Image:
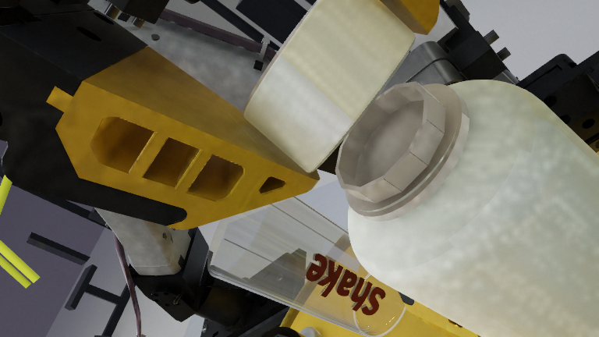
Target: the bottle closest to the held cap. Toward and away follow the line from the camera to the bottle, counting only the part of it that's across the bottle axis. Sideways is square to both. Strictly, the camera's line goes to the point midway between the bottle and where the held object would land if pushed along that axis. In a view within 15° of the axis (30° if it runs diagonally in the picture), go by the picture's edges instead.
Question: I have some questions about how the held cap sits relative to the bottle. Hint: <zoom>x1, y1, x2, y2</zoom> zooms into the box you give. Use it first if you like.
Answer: <zoom>200, 0, 530, 330</zoom>
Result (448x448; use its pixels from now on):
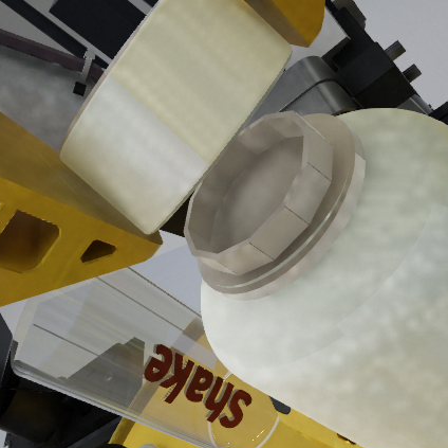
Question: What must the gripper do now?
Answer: Tilt the held cap's back end 21° nearer to the camera, pivoting on its leading end. Shift the held cap 3.5 mm toward the bottom of the picture and 6.0 mm further from the camera. Then guide it straight on.
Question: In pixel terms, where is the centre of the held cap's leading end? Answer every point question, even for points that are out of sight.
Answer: [219, 147]
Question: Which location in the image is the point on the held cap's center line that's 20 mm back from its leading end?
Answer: [137, 81]
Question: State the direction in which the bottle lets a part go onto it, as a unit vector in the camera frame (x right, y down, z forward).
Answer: [0.78, 0.49, 0.39]
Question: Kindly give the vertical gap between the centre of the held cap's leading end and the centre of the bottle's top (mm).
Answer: 12.0 mm
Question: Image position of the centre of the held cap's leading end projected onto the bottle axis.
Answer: [198, 153]
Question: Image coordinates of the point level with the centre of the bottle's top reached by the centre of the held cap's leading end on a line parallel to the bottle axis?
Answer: [263, 179]
